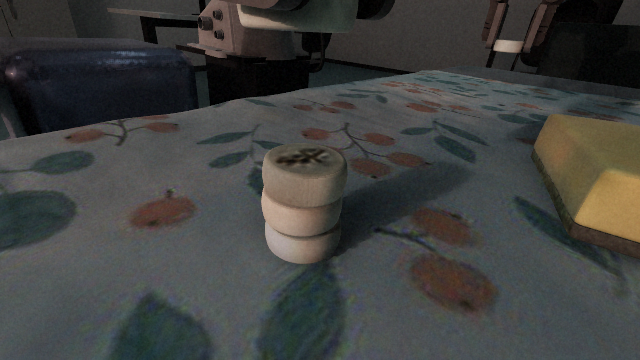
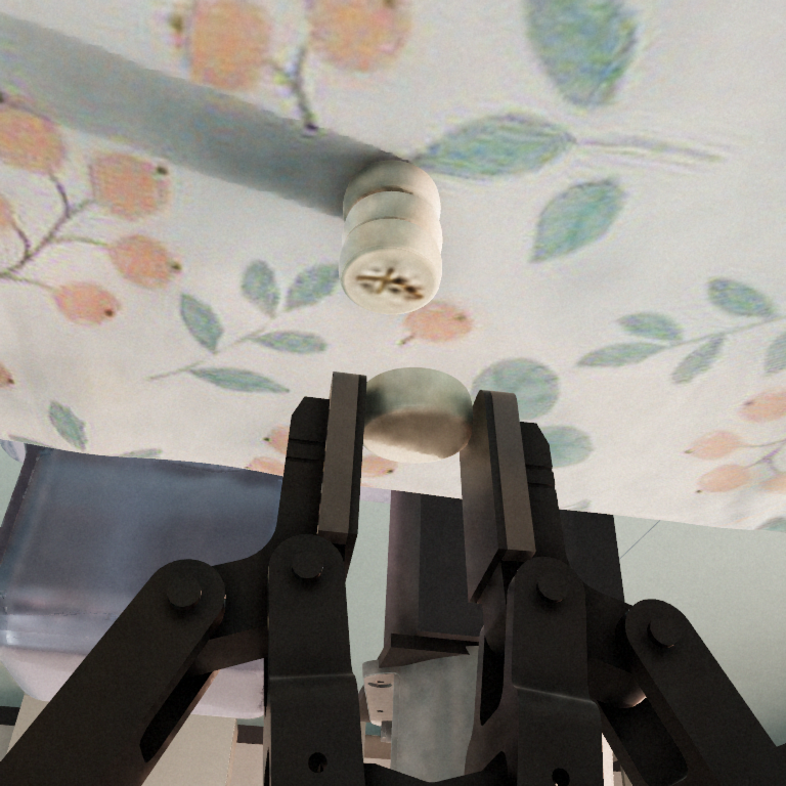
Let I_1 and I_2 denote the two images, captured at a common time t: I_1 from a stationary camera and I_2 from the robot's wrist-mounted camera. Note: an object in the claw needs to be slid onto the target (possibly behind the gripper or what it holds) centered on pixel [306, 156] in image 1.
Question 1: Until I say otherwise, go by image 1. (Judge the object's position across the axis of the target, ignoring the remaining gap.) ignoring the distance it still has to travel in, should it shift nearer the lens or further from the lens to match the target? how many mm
further from the lens, 5.7 mm
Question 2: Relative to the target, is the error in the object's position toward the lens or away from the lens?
Toward the lens
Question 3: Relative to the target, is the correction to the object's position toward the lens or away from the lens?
Away from the lens
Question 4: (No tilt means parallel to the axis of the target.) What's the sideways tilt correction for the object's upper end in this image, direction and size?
Right, 2°
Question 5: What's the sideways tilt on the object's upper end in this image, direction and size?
Left, 2°
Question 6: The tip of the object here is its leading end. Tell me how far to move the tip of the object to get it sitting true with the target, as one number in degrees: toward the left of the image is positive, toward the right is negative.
2°
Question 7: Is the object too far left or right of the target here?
left
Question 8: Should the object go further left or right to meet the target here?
right
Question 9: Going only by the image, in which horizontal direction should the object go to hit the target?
Rightward
